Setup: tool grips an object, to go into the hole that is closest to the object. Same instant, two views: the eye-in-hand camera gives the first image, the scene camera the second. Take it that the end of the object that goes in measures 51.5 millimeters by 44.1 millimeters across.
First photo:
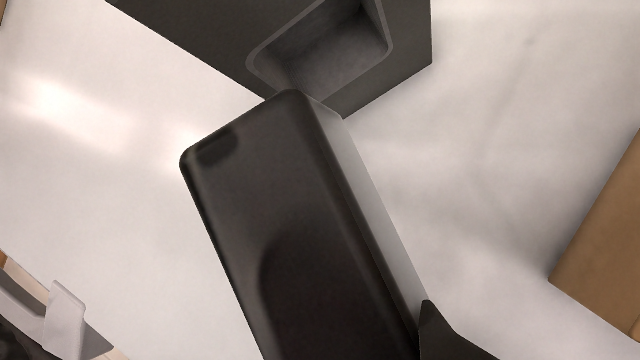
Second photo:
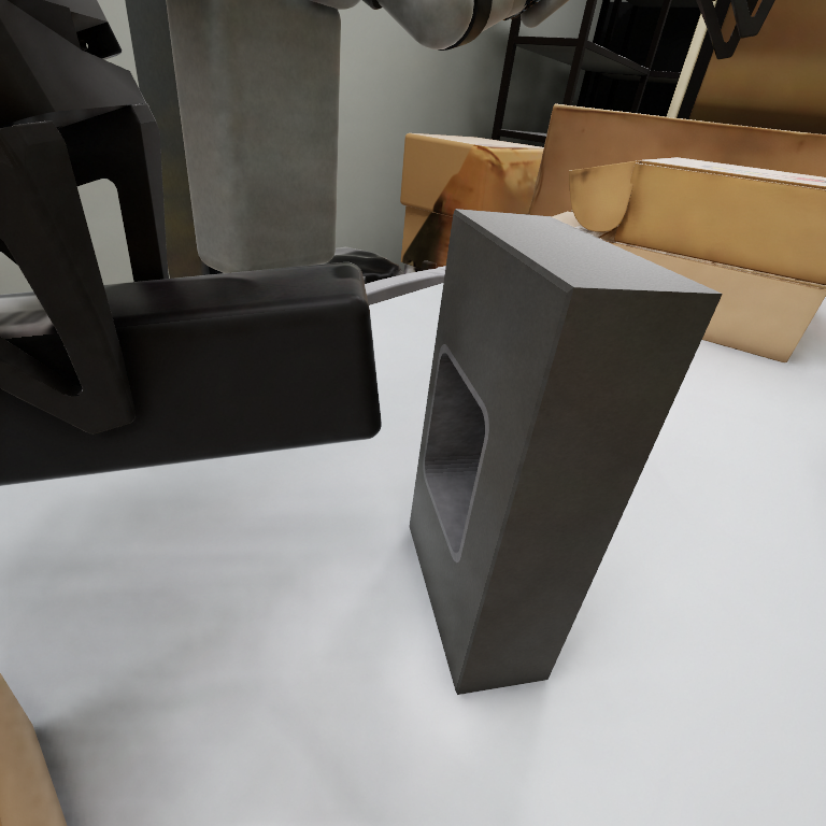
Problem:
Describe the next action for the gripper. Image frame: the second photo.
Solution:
Swing the object's rear end 6 deg up in the image and 8 deg closer to the camera, pivoting on its leading end. Shift the object 3.6 cm down in the image and 1.3 cm closer to the camera. Then slide it straight in.
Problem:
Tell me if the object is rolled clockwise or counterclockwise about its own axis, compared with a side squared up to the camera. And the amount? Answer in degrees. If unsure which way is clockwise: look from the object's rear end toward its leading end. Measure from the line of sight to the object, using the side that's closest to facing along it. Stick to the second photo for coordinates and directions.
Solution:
clockwise, 25 deg
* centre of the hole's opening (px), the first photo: (329, 56)
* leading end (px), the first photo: (265, 128)
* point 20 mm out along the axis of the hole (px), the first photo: (351, 95)
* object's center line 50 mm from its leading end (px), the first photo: (329, 262)
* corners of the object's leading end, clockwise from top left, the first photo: (171, 154), (288, 79), (334, 109), (253, 156)
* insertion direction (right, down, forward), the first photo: [-0.43, -0.87, 0.24]
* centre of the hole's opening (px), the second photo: (449, 450)
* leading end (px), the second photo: (371, 347)
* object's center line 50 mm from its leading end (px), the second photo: (224, 363)
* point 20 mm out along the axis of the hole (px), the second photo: (390, 453)
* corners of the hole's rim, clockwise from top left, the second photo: (442, 345), (488, 420), (456, 562), (423, 470)
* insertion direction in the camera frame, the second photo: [0.97, -0.02, 0.23]
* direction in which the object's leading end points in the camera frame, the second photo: [0.99, -0.12, 0.10]
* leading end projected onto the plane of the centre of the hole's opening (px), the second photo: (437, 348)
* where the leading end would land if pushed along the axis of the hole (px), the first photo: (240, 74)
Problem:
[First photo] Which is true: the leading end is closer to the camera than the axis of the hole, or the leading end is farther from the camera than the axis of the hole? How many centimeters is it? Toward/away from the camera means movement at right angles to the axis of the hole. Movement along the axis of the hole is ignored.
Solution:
closer, 1.8 cm
